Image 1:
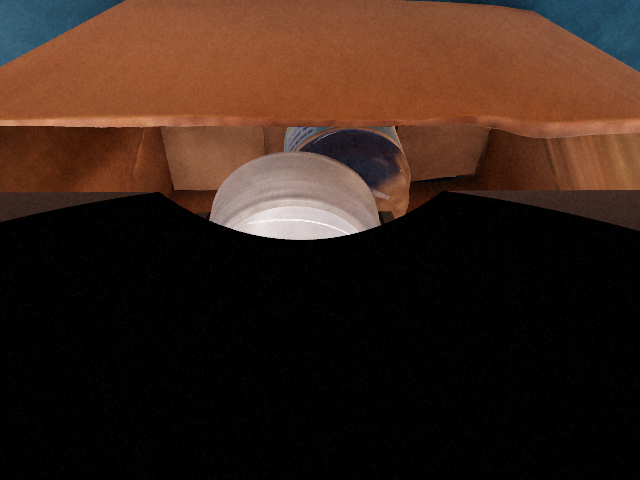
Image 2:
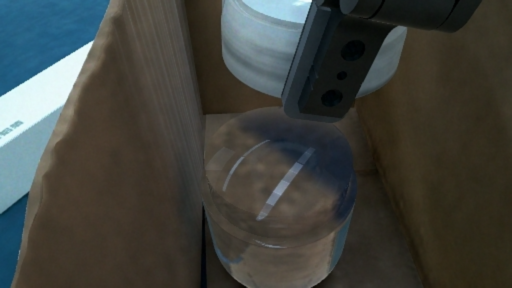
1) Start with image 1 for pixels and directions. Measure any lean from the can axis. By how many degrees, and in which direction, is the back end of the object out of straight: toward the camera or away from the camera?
3°, toward the camera

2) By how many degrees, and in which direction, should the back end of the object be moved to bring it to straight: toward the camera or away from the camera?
3°, away from the camera

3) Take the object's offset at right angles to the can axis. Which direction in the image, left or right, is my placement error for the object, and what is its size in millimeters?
Left, 26.4 mm

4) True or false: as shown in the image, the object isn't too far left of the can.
False

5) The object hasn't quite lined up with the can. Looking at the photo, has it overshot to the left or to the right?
It has overshot to the left.

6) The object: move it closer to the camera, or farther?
Farther

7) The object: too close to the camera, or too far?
Too close
